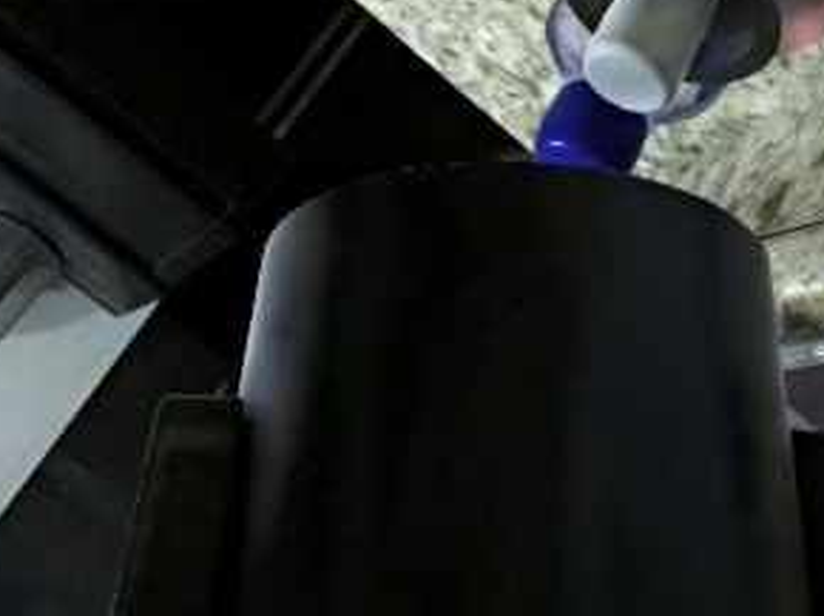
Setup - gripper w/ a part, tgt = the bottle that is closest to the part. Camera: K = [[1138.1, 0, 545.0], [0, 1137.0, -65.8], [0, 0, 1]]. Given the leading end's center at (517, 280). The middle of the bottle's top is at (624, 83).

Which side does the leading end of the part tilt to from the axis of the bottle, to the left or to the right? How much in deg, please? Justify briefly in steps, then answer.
Leading end at (517, 280)
20 mm back along its center line: (511, 490)
If it were straight, that would be at (422, 463)
The difference has a component of 91.3 px to the right
At about 11.03 px/mm, that's 91.3 / 11.03 = 8.3 mm
Its tail end leans asin(8.3 / 20) = 25° that way, so its leading end points to the left
So: left, 25°
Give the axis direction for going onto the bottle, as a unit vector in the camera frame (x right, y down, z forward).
[0.42, -0.65, 0.64]
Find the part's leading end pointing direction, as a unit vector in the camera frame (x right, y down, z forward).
[0.01, -0.77, 0.64]
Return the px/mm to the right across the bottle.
8.5
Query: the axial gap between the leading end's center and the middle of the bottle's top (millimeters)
28.3 mm
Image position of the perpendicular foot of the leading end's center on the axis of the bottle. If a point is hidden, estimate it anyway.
(521, 284)
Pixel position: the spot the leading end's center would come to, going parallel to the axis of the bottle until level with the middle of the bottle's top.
(621, 80)
